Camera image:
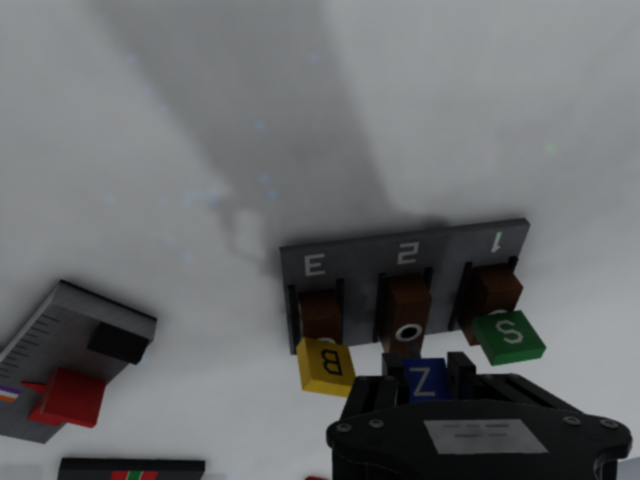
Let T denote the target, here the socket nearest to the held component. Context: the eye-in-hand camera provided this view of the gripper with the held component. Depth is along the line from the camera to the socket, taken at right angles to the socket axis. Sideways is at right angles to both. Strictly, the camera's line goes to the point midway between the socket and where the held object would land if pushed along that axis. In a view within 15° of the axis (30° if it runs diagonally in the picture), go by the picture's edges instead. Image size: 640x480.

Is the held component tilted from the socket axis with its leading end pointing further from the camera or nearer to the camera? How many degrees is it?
2° nearer

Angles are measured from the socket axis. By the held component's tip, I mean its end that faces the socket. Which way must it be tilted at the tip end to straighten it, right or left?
left

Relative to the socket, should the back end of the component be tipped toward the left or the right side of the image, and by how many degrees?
Toward the right side, 10 degrees
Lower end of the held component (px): (412,342)
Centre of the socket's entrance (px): (408,332)
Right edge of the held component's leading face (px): (417,341)
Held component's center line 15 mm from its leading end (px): (417,370)
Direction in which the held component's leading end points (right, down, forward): [-0.01, -0.71, 0.71]
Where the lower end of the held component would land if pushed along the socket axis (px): (409,335)
